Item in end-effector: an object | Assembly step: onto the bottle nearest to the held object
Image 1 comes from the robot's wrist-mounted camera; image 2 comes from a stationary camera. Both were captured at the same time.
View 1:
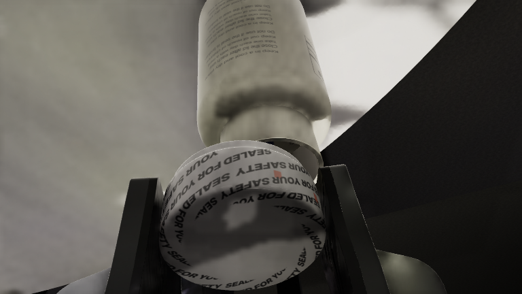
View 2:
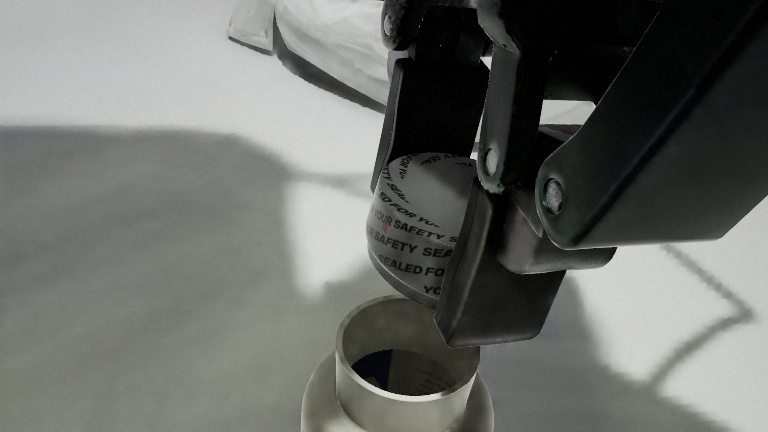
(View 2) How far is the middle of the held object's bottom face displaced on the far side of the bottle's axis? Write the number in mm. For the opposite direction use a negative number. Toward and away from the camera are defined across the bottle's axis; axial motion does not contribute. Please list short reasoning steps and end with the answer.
View 2: leading end at x=445, y=261, bottle at x=408, y=343
View 1: leading end at x=240, y=192, bottle at x=271, y=174
Let g be the gap along the axis, d the offset away from view 2's camera, and s the offset to the right in view 2
s ≈ 5.1 mm
In view 2 it looks 19.6 mm out along the axis: 0.71 g + 0.71 d - 0.01 s = 19.6
In view 1 it looks 4.0 mm out along the axis: 0.79 g - 0.33 d - 0.51 s = 4.0
Solving: g = 14.0 mm, d = 13.6 mm
Answer: 13.6
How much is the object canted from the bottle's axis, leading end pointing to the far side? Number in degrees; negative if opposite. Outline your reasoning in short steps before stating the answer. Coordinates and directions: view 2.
Leading end at x=445, y=261
10 mm back along its center line: x=458, y=226
If it were straight, that would be at x=451, y=226
The difference has a component of 1.7 px to the far side
At about 2.66 px/mm, that's 1.7 / 2.66 = 0.6 mm
Its rear end leans asin(0.6 / 10) = 3° that way, so its leading end points to the near side
Answer: -3
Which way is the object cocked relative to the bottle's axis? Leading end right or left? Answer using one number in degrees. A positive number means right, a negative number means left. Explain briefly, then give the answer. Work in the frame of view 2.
Leading end at x=445, y=261
10 mm back along its center line: x=458, y=226
If it were straight, that would be at x=451, y=226
The difference has a component of 6.1 px right
At about 4.54 px/mm, that's 6.1 / 4.54 = 1.3 mm
Its rear end leans asin(1.3 / 10) = 7° that way, so its leading end points left
Answer: -7
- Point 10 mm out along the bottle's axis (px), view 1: x=274, y=200
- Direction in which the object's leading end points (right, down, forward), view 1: [-0.09, -0.64, 0.76]
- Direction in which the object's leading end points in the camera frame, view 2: [-0.23, 0.81, 0.54]
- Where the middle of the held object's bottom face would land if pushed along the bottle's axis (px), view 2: x=437, y=306
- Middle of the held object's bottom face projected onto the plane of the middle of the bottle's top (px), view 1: x=238, y=153
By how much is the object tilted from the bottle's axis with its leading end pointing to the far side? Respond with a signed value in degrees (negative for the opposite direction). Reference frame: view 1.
9
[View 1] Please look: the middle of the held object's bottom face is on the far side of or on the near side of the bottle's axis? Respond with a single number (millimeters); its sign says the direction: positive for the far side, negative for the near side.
-11.3
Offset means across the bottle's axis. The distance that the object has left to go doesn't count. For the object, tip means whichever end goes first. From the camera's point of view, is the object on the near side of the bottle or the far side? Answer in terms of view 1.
The near side.
